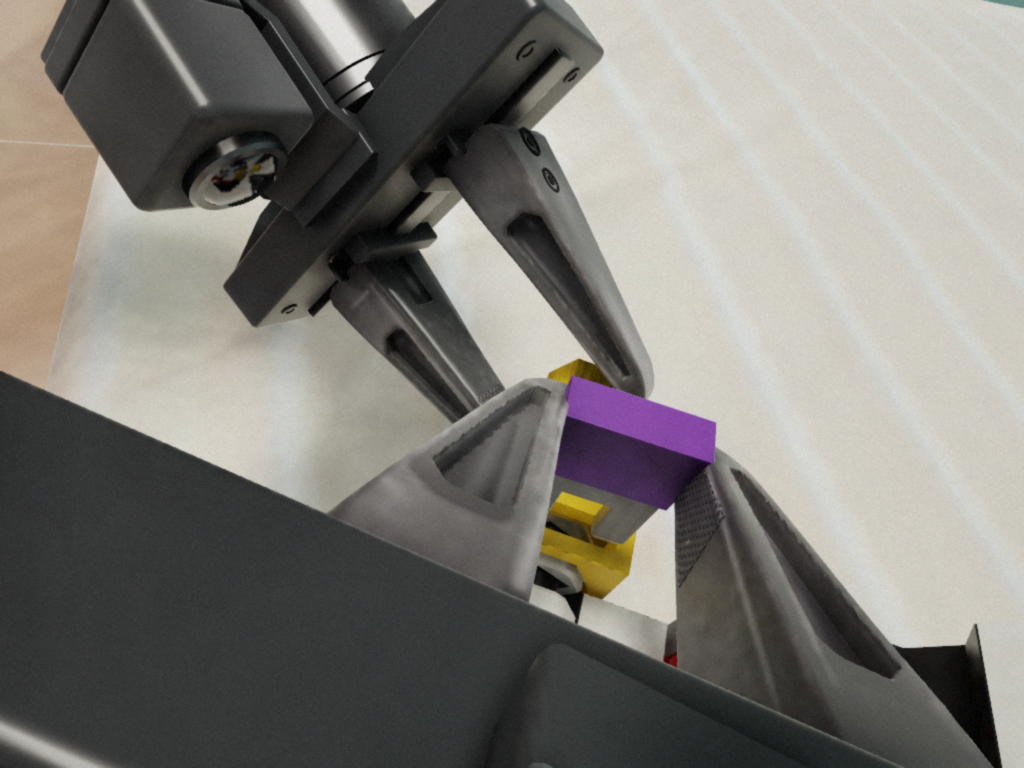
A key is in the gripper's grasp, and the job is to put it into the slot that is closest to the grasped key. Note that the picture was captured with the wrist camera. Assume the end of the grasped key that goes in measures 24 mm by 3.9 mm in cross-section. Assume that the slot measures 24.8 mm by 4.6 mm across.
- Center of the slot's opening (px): (564, 519)
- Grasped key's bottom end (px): (564, 524)
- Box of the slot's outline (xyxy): [507, 487, 621, 552]
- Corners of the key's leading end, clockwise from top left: (514, 501), (617, 534), (615, 546), (511, 513)
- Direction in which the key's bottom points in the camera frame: [-0.21, 0.55, 0.80]
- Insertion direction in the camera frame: [-0.22, 0.57, 0.79]
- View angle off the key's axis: 28 degrees
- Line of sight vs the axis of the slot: 29 degrees
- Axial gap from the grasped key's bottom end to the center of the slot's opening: 5.0 mm
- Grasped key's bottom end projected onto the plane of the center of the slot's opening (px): (557, 533)
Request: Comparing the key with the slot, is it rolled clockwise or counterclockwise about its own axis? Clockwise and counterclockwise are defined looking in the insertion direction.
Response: Counterclockwise
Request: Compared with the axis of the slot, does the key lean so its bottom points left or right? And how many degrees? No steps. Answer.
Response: 0 degrees
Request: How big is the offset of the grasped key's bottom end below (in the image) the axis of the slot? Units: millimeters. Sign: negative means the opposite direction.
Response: +3.3
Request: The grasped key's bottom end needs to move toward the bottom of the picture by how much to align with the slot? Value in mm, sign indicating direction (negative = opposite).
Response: -3.3
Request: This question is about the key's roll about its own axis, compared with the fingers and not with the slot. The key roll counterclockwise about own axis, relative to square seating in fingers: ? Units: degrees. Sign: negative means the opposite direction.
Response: +7
